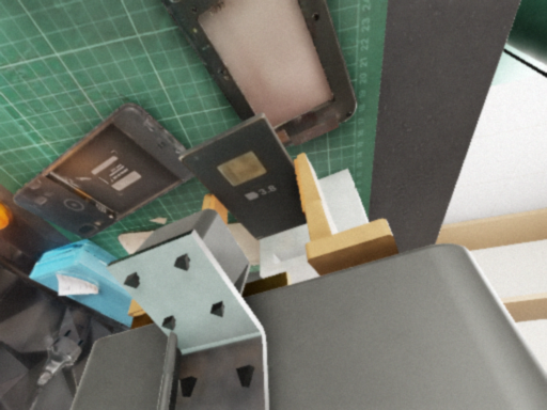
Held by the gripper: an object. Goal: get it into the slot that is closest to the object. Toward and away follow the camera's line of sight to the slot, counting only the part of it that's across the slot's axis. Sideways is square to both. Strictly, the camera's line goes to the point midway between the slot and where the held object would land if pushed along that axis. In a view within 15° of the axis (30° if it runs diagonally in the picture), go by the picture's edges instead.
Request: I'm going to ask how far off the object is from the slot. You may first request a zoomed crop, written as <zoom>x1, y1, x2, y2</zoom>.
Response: <zoom>170, 100, 400, 330</zoom>
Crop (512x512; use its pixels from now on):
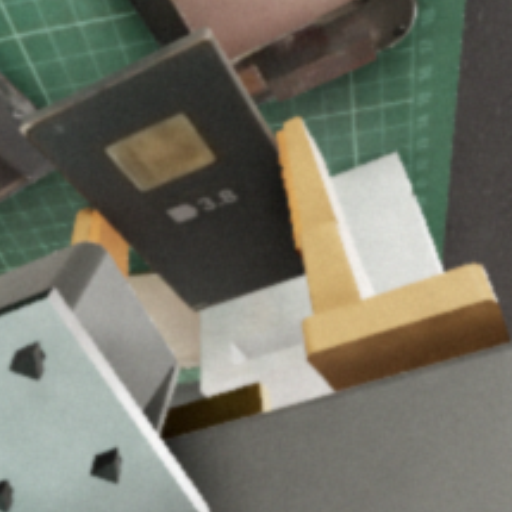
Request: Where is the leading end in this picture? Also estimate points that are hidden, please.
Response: (265, 283)
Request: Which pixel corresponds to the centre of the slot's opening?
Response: (304, 330)
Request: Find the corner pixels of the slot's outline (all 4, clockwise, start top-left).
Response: (231, 341), (379, 293), (386, 317), (232, 365)
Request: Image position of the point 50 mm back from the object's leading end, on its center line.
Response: (174, 165)
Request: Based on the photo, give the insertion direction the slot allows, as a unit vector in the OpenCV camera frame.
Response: [0.45, 0.60, 0.66]
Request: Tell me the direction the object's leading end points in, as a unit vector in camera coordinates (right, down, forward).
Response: [0.46, 0.60, 0.66]
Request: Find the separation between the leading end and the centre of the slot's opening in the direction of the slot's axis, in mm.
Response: 30.8 mm
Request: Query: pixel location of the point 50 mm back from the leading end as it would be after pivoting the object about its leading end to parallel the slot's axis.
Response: (175, 165)
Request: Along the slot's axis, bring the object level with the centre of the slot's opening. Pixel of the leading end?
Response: (306, 336)
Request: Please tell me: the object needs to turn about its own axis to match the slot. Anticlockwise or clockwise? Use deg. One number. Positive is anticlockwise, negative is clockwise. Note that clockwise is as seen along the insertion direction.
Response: 1.4
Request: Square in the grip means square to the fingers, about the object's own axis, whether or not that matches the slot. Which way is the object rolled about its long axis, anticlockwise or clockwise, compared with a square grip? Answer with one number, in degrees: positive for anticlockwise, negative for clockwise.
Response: -1.3
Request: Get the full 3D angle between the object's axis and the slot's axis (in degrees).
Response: 0.5 degrees
